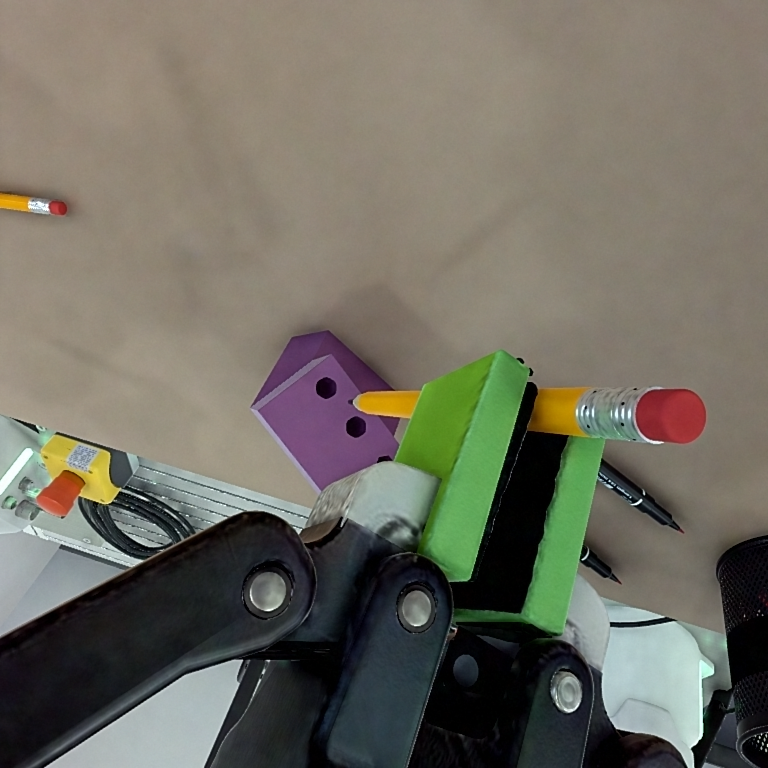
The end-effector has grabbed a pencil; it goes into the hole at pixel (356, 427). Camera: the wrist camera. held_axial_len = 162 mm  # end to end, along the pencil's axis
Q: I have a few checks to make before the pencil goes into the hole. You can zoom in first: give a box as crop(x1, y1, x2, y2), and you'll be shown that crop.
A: crop(290, 320, 410, 440)
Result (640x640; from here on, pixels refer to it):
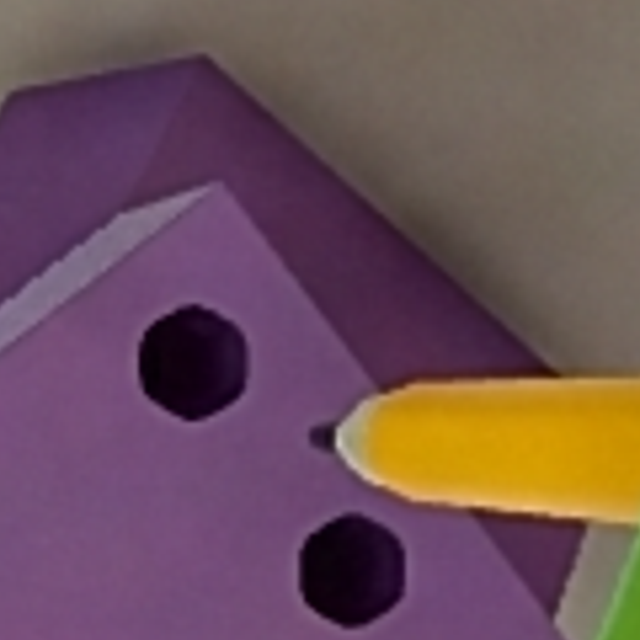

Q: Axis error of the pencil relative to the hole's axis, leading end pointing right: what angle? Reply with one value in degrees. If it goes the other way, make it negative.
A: -1

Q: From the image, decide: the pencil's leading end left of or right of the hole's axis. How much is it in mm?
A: left, 7.7 mm

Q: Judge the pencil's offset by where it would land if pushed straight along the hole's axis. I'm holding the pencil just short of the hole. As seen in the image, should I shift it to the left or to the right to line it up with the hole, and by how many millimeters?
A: To the right, 7.7 mm

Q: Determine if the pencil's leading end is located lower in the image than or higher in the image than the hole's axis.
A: higher

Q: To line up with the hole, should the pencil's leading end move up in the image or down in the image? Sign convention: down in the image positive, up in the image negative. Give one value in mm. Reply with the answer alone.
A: 10.7
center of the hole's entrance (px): (352, 570)
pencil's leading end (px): (317, 437)
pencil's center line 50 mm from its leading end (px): (537, 446)
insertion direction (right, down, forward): [-0.28, 0.02, 0.96]
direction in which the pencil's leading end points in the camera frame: [-0.30, 0.02, 0.95]

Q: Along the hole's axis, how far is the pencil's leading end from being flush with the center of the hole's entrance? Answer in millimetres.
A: Unclear when looking along the axis: about 2 to 27 mm. A look from the side would settle it.
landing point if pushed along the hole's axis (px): (255, 433)
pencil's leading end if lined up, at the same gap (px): (422, 586)
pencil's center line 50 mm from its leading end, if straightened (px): (518, 447)
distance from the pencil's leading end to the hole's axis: 13.2 mm
